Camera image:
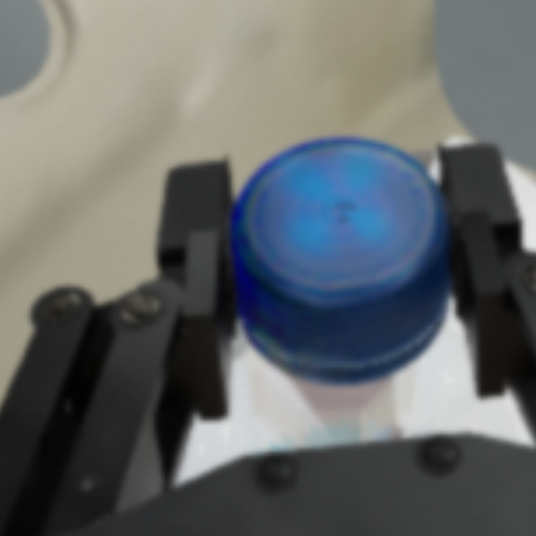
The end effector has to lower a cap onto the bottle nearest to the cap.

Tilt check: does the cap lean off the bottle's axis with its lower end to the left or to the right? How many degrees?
0.4° right
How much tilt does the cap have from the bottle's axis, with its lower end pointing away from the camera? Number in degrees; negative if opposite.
-7.2
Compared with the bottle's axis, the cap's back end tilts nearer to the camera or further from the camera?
further
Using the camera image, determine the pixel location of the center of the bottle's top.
(331,338)
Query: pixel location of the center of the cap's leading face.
(343,292)
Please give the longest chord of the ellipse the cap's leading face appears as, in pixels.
214
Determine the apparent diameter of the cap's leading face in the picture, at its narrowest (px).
177
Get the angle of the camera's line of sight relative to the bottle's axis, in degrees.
29.8
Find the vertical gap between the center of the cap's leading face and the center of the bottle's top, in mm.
9
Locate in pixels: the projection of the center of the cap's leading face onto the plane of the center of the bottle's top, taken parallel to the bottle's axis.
(344,327)
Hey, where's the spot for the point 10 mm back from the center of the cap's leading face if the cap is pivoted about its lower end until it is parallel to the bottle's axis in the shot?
(342,253)
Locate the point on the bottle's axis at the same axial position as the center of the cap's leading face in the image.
(330,304)
